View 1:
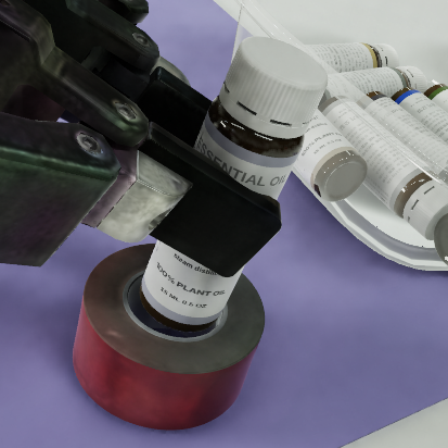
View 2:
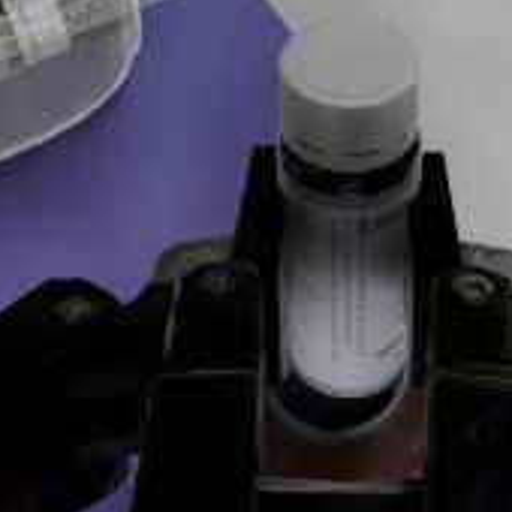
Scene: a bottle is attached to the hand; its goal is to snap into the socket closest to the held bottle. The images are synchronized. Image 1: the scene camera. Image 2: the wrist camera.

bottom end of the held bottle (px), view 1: (178, 303)
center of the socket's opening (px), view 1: (175, 302)
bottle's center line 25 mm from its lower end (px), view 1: (208, 235)
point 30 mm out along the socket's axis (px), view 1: (197, 219)
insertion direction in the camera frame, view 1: [-0.25, 0.75, 0.61]
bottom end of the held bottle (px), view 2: (348, 353)
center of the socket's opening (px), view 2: (336, 361)
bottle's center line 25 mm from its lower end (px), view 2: (348, 274)
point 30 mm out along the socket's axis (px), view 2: (336, 283)
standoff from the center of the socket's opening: 2.2 mm
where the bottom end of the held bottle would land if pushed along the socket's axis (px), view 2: (348, 358)
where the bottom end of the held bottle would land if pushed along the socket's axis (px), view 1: (177, 308)
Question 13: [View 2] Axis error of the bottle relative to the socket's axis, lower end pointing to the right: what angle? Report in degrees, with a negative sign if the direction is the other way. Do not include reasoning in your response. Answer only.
1
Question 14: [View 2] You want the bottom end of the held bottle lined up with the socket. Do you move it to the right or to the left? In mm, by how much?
2.3 mm left
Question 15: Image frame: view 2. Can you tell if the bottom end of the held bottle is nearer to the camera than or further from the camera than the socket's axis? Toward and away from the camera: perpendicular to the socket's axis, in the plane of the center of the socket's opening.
further
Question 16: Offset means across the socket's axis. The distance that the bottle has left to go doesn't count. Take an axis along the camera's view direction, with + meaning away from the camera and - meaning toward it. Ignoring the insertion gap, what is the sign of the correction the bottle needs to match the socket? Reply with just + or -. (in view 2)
-
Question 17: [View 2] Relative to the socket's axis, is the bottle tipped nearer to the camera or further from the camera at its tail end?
further
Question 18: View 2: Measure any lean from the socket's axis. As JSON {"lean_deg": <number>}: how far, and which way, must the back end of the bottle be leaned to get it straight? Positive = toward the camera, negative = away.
{"lean_deg": 7}
